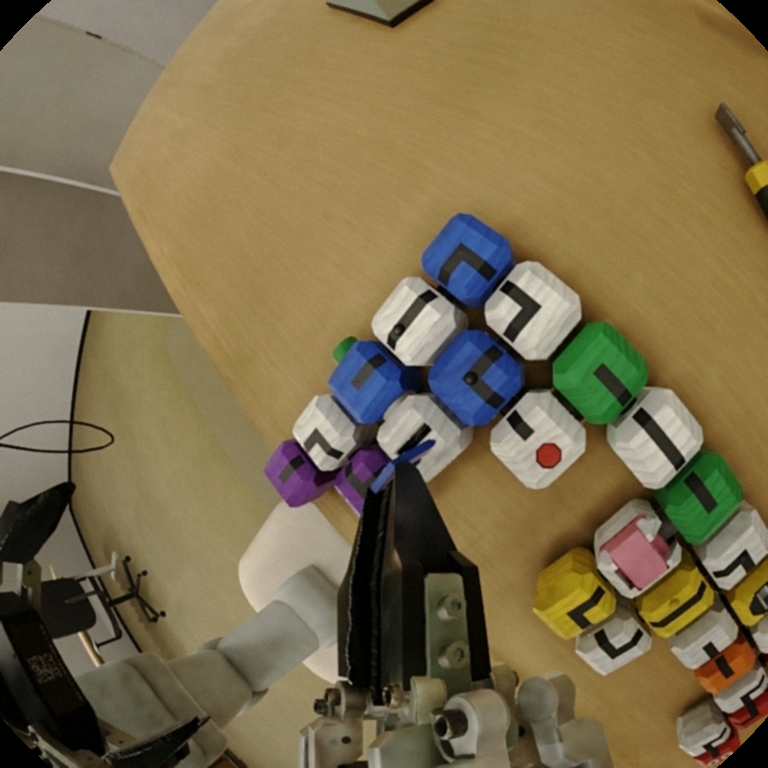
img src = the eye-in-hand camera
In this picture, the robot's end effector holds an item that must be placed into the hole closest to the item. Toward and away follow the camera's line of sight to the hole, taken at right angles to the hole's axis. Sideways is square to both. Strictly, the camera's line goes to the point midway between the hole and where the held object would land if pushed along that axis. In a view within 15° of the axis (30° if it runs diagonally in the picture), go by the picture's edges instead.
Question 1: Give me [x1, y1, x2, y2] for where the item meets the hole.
[360, 370, 490, 500]
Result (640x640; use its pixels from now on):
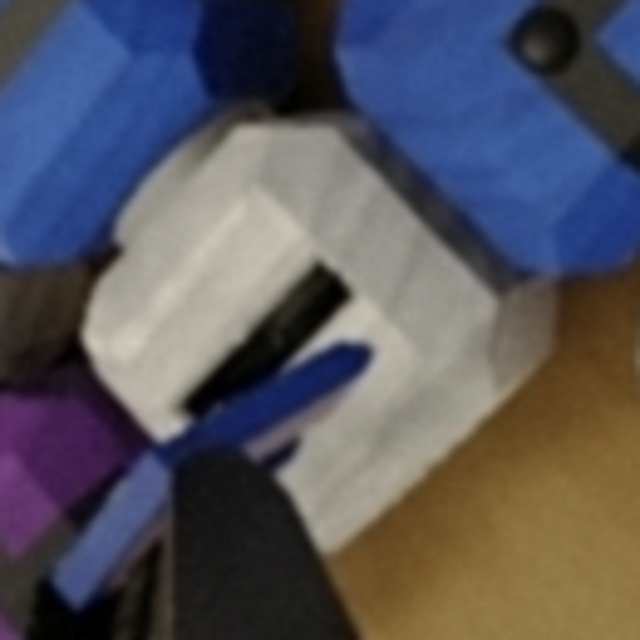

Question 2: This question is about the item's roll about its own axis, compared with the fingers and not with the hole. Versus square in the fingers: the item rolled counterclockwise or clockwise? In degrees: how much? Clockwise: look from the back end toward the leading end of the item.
counterclockwise, 1°

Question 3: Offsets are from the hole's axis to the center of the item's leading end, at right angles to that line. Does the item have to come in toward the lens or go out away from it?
out

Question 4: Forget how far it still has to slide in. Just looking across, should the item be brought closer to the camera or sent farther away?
farther away

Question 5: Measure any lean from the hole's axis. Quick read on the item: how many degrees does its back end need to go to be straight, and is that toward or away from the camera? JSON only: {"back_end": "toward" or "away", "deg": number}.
{"back_end": "toward", "deg": 20}

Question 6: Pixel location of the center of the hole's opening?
x=262, y=353

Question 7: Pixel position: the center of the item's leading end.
x=324, y=405

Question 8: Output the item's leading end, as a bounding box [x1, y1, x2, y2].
[266, 329, 387, 474]

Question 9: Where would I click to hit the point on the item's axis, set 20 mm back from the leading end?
x=134, y=520

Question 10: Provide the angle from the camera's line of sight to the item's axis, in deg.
44°

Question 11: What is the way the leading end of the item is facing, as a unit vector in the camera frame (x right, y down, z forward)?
[0.68, -0.23, 0.70]

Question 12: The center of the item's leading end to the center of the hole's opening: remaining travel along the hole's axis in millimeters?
6.5 mm

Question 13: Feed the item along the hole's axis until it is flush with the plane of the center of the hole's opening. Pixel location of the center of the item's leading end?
x=355, y=385

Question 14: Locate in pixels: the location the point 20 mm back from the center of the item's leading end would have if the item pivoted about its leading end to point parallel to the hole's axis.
x=207, y=476

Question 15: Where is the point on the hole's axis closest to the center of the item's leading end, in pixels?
x=227, y=370
